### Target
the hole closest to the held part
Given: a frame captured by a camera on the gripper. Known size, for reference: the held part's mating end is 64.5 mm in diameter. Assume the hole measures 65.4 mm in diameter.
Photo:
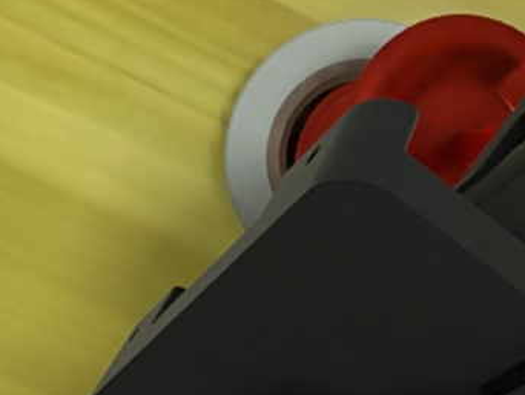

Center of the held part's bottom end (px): [383, 166]
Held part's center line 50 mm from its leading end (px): [438, 155]
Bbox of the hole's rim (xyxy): [279, 71, 453, 245]
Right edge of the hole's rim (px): [453, 157]
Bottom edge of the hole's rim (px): [367, 245]
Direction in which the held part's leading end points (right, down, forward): [-0.38, 0.09, 0.92]
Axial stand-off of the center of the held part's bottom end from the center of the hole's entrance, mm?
Unclear from nearly end-on: roughly 0 to 23 mm. A look from the side would help.
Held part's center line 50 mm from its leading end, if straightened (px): [393, 169]
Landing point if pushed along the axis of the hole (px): [381, 166]
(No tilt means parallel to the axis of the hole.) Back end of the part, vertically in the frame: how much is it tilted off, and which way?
5°, up
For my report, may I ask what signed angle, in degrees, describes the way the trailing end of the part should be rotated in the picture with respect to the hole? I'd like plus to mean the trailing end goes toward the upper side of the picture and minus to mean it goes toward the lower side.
-5°
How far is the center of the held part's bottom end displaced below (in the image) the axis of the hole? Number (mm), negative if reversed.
3.1
